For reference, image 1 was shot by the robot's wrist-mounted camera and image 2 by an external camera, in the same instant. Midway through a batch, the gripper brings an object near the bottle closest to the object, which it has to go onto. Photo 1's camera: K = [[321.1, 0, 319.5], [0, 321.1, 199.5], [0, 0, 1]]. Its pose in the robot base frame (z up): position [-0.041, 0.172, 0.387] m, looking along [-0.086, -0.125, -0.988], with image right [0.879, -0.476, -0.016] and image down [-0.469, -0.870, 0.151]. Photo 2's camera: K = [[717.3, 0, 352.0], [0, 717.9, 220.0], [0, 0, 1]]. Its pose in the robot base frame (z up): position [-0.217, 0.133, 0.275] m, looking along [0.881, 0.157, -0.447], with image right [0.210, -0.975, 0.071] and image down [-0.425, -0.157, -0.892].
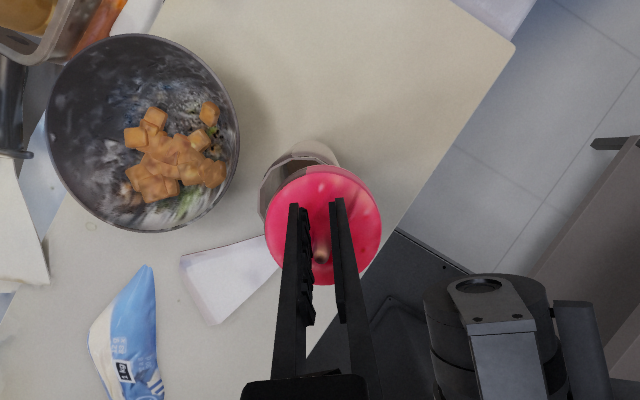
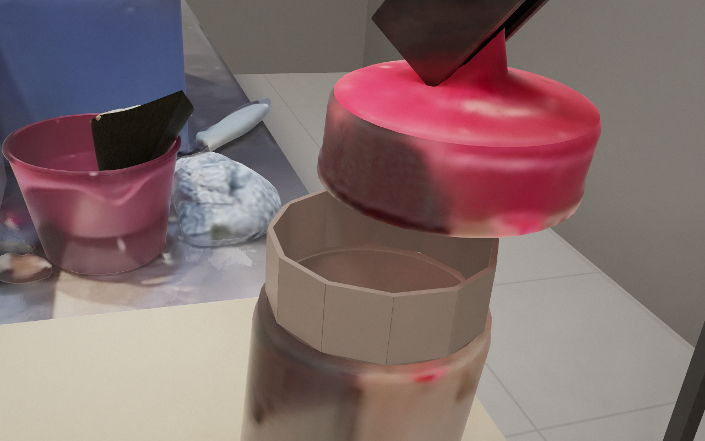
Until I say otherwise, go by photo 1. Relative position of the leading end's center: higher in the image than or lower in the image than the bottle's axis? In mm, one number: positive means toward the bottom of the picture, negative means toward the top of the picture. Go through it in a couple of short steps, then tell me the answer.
Leading end at x=323, y=219, bottle at x=302, y=202
Gap along the axis ≈ 14.0 mm
Pushed straight on, it lands at x=323, y=214
Its miss has a component of 12.0 px toward the bottom of the picture
Scale that way ≈ 1.64 px/mm
Offset = 12.0 / 1.64 = 7.3 mm
Answer: 7.3
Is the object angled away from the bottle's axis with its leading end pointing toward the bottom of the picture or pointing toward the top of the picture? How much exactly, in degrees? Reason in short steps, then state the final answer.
Leading end at x=323, y=219
50 mm back along its center line: x=318, y=246
If it were straight, that would be at x=322, y=245
The difference has a component of 0.6 px toward the bottom of the picture
At about 2.4 px/mm, that's 0.6 / 2.4 = 0.2 mm
Its back end leans asin(0.2 / 50) = 0° that way
Answer: 0 deg
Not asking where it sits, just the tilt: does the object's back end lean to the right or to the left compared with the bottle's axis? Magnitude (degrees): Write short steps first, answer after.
Leading end at x=323, y=219
50 mm back along its center line: x=318, y=246
If it were straight, that would be at x=322, y=245
The difference has a component of 3.2 px to the left
At about 2.48 px/mm, that's 3.2 / 2.48 = 1.3 mm
Its back end leans asin(1.3 / 50) = 1° that way, so its leading end points to the right
Answer: Left, 1 deg
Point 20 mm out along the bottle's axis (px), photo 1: x=299, y=208
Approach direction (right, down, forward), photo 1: [0.02, -0.15, 0.99]
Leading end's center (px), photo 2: x=447, y=173
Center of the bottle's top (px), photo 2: x=384, y=232
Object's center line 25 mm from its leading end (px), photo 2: x=461, y=69
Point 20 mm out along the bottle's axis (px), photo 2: x=392, y=153
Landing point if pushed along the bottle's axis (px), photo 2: x=440, y=227
